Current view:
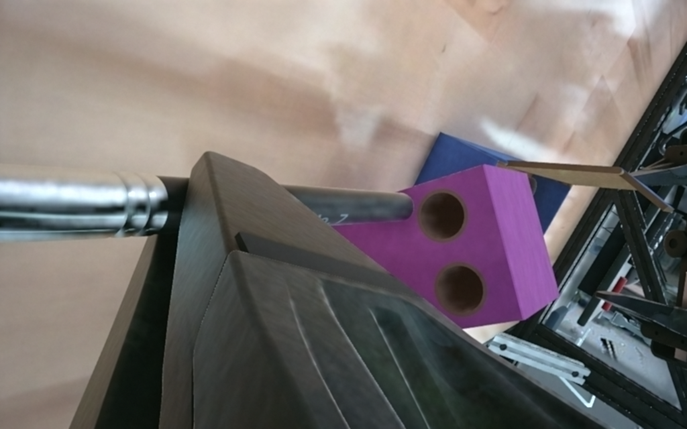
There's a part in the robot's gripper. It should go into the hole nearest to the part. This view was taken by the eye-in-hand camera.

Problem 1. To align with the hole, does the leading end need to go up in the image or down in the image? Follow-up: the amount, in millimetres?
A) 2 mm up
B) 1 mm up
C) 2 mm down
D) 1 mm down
C
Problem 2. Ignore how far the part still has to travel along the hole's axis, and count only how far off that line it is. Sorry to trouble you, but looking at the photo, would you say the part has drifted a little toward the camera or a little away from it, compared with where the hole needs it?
away
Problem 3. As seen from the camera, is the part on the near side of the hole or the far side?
far
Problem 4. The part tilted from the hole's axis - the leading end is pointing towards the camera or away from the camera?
Away
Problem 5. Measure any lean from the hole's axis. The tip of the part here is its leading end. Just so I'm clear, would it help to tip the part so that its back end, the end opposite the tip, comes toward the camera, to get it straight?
No
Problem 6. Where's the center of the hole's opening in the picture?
(441, 215)
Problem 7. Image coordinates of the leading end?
(403, 207)
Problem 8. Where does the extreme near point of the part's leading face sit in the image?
(416, 207)
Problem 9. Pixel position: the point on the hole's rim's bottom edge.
(442, 239)
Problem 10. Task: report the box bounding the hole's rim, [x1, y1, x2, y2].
[420, 192, 464, 238]
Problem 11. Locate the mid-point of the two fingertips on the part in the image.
(198, 188)
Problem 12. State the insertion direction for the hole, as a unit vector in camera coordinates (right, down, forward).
[0.53, -0.01, 0.85]
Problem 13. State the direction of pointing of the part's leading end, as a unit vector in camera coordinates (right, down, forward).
[0.51, -0.01, 0.86]
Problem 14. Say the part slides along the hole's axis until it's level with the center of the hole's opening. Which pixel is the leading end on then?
(430, 207)
